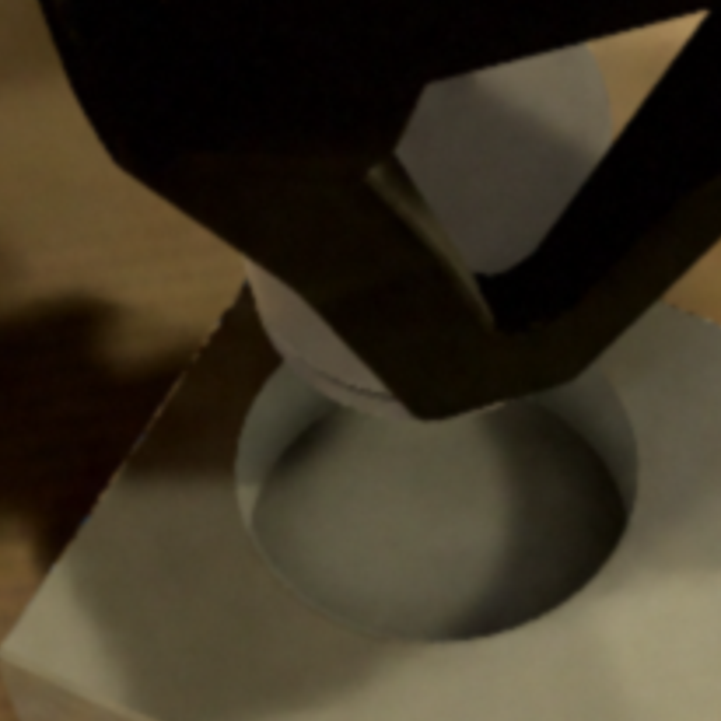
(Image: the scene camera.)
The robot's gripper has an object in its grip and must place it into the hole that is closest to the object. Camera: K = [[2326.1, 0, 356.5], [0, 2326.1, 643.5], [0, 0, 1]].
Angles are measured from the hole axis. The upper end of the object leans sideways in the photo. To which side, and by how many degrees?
Left, 3°

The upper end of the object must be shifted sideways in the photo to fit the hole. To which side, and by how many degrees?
Right, 3°

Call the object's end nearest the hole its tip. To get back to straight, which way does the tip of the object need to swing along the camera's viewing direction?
Toward the camera

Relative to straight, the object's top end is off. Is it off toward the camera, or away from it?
toward

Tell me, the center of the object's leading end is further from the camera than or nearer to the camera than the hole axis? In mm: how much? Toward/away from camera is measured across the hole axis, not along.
Further, 13.5 mm

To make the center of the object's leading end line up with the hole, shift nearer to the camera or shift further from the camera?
Nearer
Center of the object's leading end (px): (429, 267)
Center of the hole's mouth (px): (436, 464)
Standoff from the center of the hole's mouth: 10.6 mm
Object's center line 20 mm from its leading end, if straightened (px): (425, 112)
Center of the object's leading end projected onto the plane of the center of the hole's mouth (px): (431, 338)
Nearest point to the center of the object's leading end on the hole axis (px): (434, 397)
